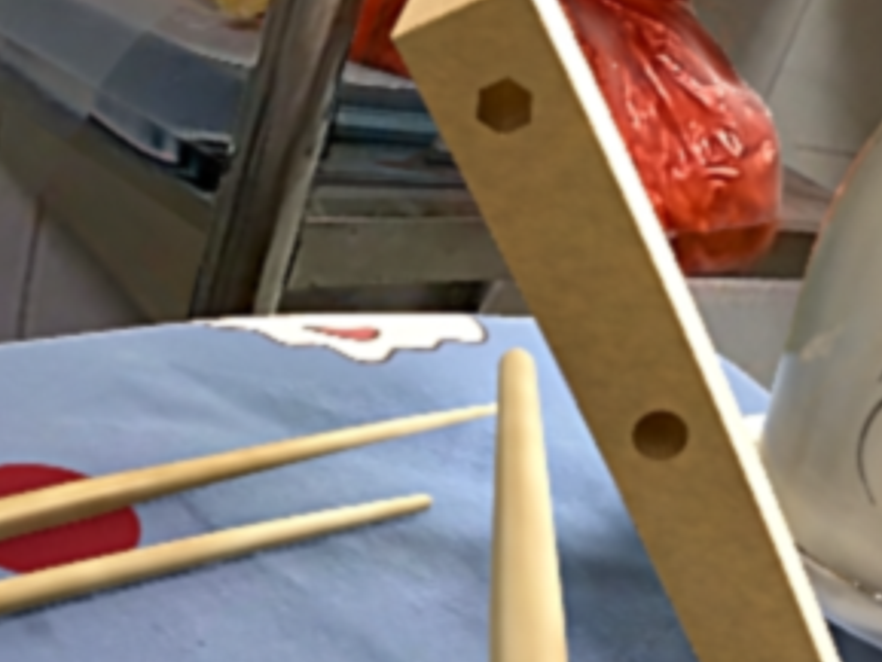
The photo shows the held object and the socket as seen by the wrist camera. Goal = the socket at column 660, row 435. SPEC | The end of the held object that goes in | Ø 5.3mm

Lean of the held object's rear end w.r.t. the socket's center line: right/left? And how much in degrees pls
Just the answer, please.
Right, 1 deg
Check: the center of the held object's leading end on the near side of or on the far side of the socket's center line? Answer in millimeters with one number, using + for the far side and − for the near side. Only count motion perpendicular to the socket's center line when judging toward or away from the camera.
-19.1
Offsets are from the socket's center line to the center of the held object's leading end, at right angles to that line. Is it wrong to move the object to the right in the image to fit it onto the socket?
No
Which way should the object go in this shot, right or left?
It should go right.
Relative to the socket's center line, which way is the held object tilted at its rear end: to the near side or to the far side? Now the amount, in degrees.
Far side, 1 deg
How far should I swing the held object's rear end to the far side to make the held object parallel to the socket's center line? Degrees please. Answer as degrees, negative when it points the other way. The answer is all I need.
-1
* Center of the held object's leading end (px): (516,360)
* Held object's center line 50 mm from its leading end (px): (526,612)
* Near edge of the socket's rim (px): (658,410)
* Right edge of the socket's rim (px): (688,432)
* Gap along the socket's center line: 16.1 mm
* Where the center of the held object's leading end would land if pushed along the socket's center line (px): (516,308)
